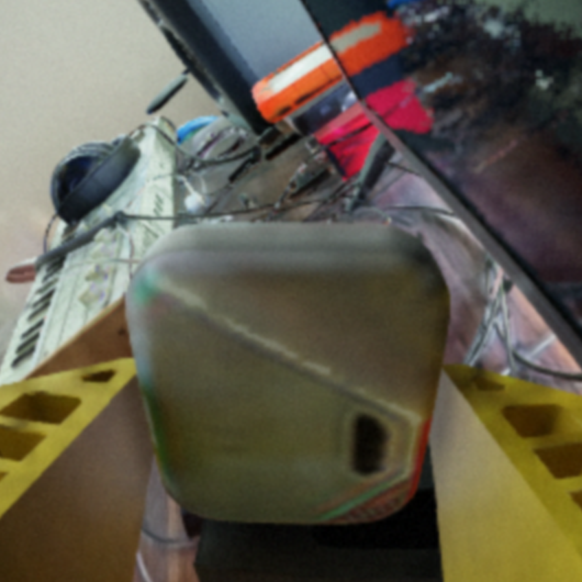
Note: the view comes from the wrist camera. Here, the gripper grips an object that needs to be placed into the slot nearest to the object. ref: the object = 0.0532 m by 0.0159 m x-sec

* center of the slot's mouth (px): [428, 517]
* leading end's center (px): [289, 502]
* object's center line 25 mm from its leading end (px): [288, 423]
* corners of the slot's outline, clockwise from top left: [314, 485], [527, 484], [540, 541], [310, 546]
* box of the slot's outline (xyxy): [310, 484, 540, 546]
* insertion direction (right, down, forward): [-0.01, 0.86, 0.50]
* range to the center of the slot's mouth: 12.8 cm
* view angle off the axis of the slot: 32°
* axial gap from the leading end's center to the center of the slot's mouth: 5 mm
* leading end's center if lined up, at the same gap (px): [432, 508]
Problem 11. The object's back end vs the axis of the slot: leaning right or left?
left
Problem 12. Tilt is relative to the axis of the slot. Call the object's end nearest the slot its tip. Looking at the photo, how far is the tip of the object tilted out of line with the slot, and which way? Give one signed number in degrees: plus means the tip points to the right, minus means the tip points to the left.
3°
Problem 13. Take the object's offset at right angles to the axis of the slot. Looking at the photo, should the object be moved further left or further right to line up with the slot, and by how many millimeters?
Further right, 32 mm
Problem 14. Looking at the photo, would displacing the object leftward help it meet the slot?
No
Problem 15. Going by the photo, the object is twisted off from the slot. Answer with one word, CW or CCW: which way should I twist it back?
CW
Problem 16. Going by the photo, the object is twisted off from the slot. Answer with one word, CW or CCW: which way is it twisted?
CCW
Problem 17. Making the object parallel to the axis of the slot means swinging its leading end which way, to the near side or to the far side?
far side
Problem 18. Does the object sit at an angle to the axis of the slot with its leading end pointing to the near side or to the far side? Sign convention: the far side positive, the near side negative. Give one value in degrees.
-7
